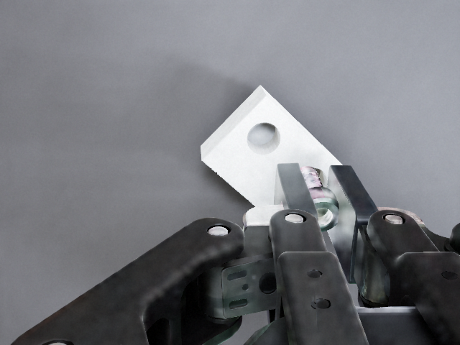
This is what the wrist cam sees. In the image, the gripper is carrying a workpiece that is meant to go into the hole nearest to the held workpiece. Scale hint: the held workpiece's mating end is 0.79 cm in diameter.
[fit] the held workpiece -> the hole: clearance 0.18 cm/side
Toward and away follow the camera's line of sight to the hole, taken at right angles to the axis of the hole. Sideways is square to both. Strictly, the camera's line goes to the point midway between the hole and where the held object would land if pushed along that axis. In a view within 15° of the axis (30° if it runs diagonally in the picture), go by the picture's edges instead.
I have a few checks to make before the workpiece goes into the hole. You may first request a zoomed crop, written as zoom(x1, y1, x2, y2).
zoom(250, 110, 370, 230)
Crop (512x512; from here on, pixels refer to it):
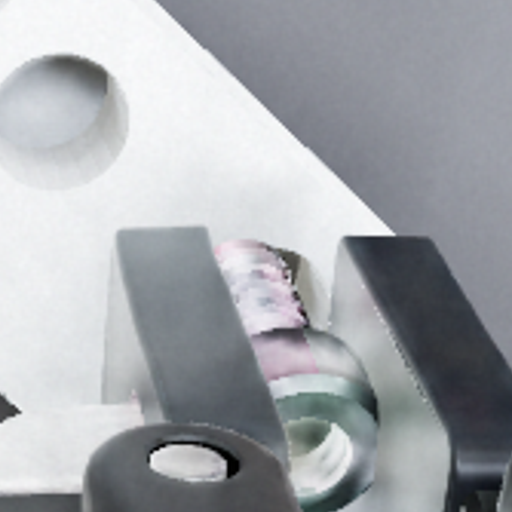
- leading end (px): (238, 282)
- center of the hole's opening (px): (262, 311)
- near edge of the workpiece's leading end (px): (217, 245)
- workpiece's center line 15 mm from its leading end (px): (278, 388)
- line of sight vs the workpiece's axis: 34°
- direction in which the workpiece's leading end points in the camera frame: [-0.06, -0.52, 0.85]
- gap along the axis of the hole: 5 mm
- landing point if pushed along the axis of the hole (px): (224, 256)
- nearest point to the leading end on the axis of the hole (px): (277, 338)
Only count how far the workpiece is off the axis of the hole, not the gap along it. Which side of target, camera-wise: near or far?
Near.
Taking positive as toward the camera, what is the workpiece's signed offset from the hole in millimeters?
+6 mm
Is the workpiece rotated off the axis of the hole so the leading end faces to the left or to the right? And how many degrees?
5° right
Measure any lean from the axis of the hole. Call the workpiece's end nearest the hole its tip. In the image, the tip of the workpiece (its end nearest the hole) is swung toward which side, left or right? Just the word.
right
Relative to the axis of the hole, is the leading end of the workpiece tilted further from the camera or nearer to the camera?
nearer
